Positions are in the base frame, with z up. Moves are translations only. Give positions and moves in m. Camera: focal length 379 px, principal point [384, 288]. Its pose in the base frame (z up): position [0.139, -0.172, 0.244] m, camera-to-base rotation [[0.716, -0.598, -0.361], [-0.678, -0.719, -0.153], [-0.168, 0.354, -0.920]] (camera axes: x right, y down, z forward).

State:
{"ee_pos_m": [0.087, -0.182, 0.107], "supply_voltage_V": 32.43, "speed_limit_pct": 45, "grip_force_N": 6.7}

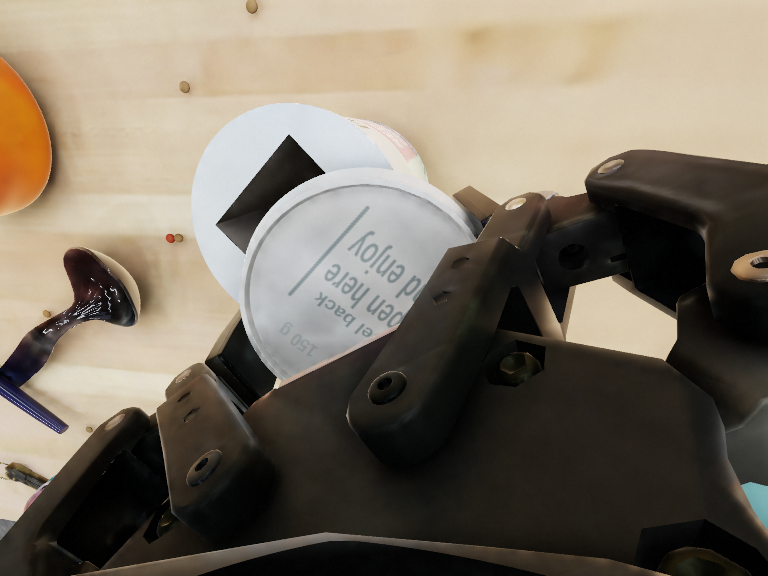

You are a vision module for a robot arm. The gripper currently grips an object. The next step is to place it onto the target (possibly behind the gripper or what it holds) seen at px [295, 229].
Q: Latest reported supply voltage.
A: 32.43 V

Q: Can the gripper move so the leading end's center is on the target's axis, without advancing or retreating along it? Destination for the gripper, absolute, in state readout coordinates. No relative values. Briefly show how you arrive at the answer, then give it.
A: Now at [0.087, -0.182, 0.107]
Move by [-0.005, 0.032, 0.000]
x: 0.087 - 0.005 = 0.082
y: -0.182 + 0.032 = -0.150
z: 0.107 + 0.000 = 0.107
Final answer: [0.082, -0.150, 0.107]
